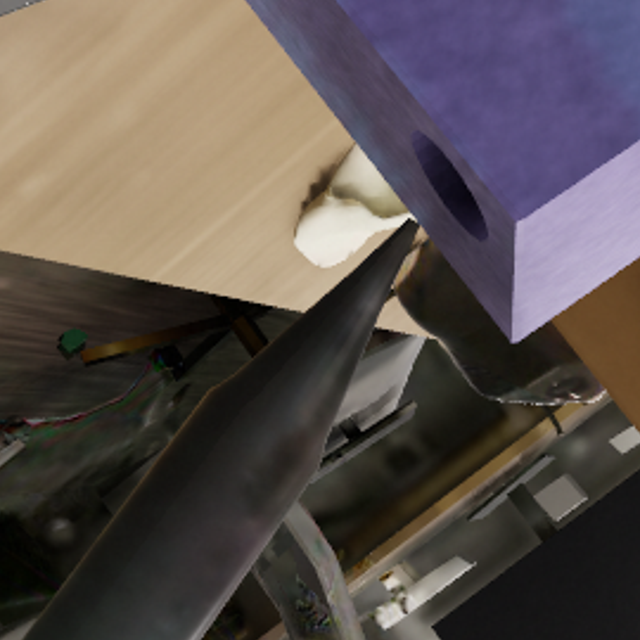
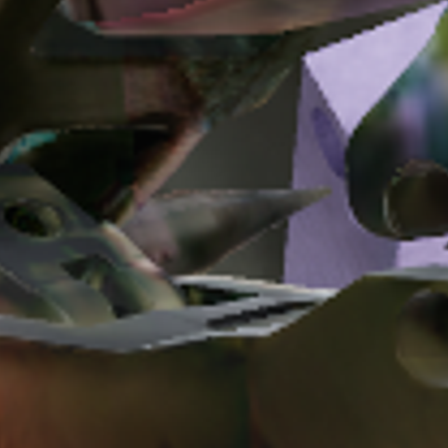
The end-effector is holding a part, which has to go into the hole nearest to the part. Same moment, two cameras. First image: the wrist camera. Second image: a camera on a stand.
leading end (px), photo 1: (414, 222)
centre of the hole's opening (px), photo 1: (449, 186)
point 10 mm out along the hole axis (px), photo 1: (343, 256)
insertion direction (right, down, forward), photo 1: [0.81, -0.56, 0.17]
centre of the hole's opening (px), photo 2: (329, 142)
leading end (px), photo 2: (328, 190)
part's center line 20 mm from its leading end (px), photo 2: (200, 228)
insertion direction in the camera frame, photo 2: [0.93, -0.36, 0.03]
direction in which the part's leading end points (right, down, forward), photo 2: [0.90, -0.24, 0.36]
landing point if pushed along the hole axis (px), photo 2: (348, 182)
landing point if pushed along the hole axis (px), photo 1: (441, 203)
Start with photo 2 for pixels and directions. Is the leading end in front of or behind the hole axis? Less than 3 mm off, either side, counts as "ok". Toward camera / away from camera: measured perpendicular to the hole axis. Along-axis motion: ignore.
ok
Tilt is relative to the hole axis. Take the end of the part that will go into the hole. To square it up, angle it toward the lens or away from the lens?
Toward the lens
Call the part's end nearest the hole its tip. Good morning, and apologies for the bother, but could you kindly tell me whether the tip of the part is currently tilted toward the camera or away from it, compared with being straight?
Away
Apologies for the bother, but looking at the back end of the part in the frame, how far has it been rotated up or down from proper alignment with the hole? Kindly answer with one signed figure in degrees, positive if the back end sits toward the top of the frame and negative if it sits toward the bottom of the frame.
+5°
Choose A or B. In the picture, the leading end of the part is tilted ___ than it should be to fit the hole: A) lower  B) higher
A
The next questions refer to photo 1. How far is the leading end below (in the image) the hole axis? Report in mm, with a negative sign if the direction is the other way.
0.8
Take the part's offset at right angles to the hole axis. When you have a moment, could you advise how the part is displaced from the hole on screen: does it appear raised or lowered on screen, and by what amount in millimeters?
Lowered, 0.8 mm
